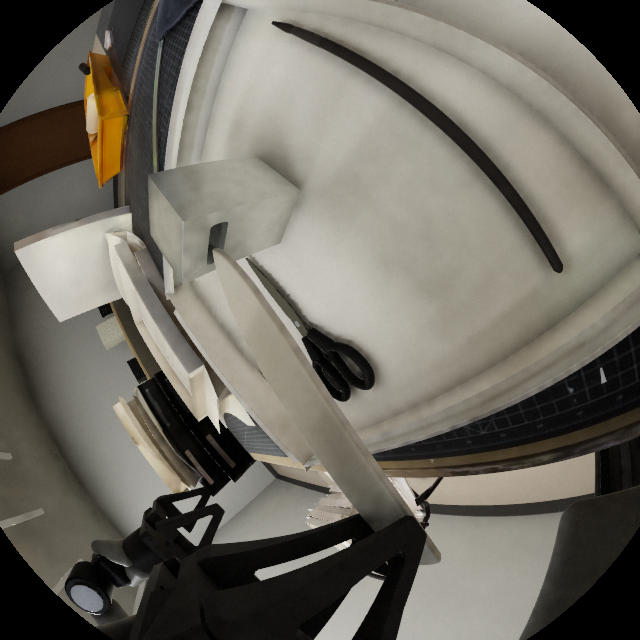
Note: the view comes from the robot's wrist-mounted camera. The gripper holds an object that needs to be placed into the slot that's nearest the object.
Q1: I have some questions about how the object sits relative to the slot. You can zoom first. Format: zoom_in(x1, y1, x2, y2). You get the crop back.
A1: zoom_in(150, 150, 390, 390)
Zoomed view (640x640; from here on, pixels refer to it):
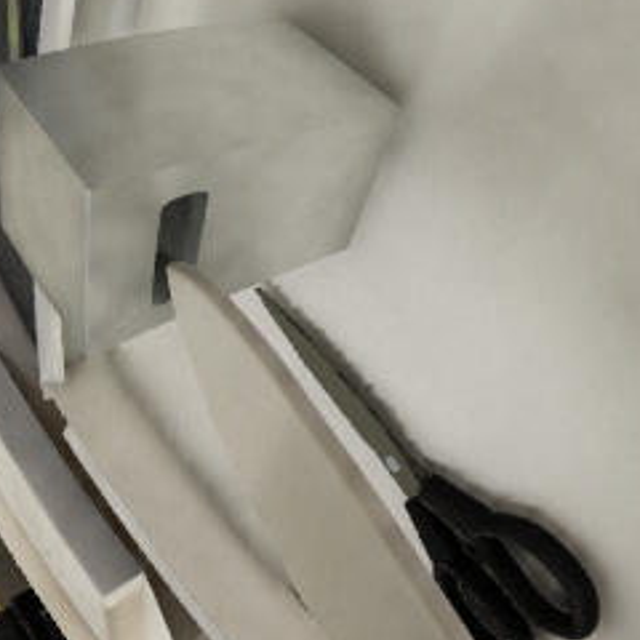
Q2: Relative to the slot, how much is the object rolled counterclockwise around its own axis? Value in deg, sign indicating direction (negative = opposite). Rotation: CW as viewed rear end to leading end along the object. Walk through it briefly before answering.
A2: Across its leading end, its midline runs from [164, 263] to [184, 262]
Matched to the slot, that would run from [163, 265] to [185, 260]
So it's rolled about 15° clockwise
So: -15
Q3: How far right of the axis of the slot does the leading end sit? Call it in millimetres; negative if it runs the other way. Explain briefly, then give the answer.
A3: Leading end at [174, 262], slot at [177, 251]
Gap along the axis ≈ 3.1 mm
Pushed straight in, it lands at [166, 252]
Its miss has a component of 9.8 px left
Scale that way ≈ 5.39 px/mm
Offset = 9.8 / 5.39 = 1.8 mm
So: -1.8
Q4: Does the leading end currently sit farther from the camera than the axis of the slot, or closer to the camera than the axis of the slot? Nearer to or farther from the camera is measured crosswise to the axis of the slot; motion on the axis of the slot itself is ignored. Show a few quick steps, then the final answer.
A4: Leading end at [174, 262], slot at [177, 251]
Gap along the axis ≈ 3.1 mm
Pushed straight in, it lands at [166, 252]
Its miss has a component of 6.3 px closer to the camera
Scale that way ≈ 3.12 px/mm
Offset = 6.3 / 3.12 = 2.0 mm
So: Closer
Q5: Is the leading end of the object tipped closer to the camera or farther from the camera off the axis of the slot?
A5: Farther
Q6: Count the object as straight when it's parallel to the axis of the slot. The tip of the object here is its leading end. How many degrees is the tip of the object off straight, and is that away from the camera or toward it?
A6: 2°, away from the camera
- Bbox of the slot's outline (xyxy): [151, 191, 207, 305]
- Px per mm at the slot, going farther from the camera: 3.1
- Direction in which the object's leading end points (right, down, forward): [-0.54, -0.81, 0.21]
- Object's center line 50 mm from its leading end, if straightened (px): [346, 461]
